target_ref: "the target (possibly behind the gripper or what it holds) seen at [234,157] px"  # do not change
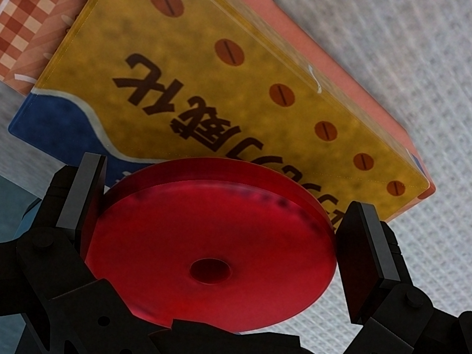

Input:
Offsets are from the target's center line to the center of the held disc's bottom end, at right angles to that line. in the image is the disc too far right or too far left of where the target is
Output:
too far left
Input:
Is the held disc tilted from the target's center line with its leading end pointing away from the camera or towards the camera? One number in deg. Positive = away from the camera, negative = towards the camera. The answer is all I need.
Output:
-5
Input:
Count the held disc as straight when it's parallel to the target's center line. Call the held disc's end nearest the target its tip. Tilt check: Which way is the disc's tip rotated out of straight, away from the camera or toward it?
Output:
The tip is rotated 5° toward the camera.
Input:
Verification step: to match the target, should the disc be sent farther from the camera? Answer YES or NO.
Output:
NO
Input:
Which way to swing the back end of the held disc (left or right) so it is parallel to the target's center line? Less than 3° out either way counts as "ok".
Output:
ok
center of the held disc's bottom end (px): [211, 244]
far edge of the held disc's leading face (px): [212, 309]
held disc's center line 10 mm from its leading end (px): [210, 265]
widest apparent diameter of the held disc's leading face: 241 px
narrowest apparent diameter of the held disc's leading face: 154 px
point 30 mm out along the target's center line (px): [234, 207]
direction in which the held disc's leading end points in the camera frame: [0.01, -0.68, 0.73]
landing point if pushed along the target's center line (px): [213, 203]
